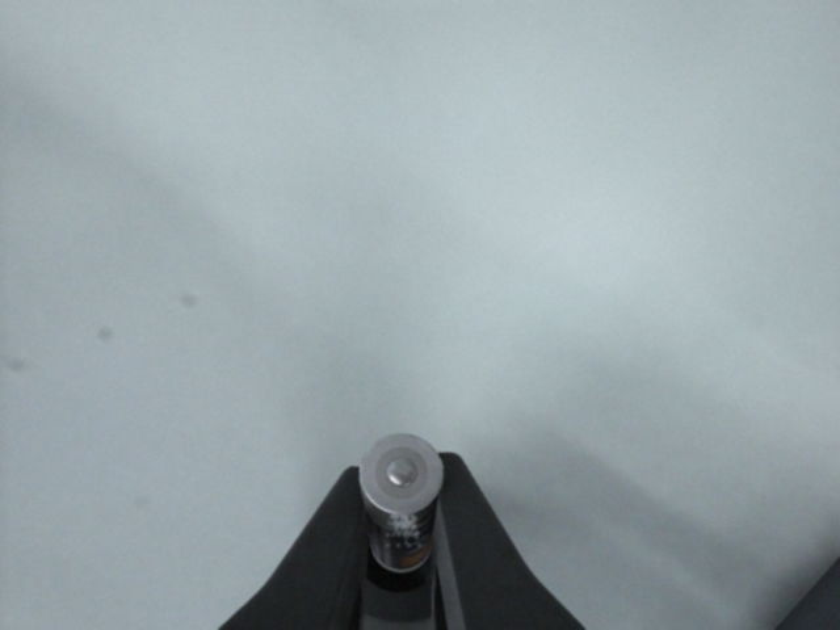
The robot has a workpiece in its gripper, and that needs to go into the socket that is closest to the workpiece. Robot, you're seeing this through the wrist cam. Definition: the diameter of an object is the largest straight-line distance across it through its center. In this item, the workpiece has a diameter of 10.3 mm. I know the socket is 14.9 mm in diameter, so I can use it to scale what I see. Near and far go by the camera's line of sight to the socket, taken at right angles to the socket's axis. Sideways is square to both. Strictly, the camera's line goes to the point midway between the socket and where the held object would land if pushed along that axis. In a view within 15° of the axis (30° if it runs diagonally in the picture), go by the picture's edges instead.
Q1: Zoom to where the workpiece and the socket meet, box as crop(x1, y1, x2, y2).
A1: crop(240, 320, 550, 630)
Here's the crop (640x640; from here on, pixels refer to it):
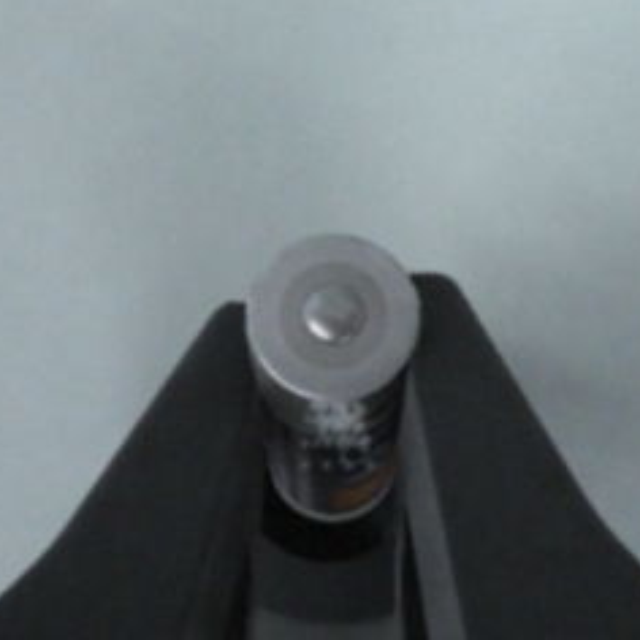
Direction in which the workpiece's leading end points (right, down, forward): [-0.02, 0.45, 0.89]
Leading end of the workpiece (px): [333, 458]
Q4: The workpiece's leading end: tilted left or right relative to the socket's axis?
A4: Right
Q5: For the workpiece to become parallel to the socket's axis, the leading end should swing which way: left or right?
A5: Left
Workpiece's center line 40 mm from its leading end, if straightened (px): [457, 174]
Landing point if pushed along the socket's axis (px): [326, 472]
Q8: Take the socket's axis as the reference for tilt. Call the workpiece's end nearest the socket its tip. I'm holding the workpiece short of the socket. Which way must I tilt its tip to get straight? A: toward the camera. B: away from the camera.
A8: A
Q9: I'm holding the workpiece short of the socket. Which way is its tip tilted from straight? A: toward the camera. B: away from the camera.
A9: B
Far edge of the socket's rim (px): [355, 401]
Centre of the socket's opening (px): [323, 474]
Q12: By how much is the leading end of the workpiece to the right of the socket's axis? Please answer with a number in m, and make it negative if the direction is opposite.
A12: 0.0002
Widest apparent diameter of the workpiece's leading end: 129 px
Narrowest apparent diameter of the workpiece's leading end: 125 px
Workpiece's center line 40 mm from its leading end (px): [333, 329]
